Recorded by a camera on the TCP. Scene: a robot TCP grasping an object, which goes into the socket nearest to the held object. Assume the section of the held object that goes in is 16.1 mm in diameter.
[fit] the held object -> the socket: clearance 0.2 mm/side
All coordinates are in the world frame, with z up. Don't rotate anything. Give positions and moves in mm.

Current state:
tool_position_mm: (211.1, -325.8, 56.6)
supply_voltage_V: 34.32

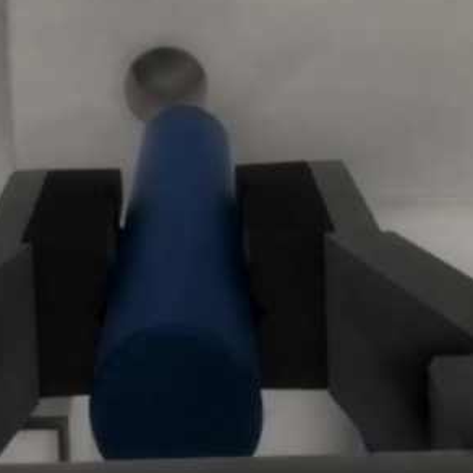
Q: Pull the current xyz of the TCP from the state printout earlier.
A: (211.1, -325.8, 56.6)
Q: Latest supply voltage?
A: 34.32 V
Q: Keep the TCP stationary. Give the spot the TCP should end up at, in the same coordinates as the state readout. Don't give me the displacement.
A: (211.1, -325.8, 56.6)
